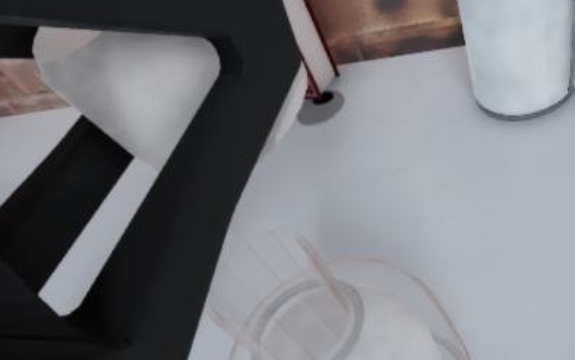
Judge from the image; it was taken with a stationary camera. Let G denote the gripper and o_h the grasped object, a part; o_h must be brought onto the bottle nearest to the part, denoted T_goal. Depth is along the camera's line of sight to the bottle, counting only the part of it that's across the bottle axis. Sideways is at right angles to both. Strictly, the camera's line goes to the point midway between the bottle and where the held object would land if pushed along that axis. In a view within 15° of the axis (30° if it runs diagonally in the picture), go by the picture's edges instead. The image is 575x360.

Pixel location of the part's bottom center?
(233, 120)
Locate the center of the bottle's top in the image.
(257, 276)
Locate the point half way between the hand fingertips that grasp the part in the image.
(219, 33)
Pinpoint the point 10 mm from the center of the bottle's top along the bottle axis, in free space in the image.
(235, 252)
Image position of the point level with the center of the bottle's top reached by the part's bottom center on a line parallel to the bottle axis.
(304, 225)
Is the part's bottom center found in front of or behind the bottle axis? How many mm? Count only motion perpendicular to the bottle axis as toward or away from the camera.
Behind, 5.1 mm
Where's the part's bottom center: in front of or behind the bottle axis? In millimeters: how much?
Behind, 5.1 mm
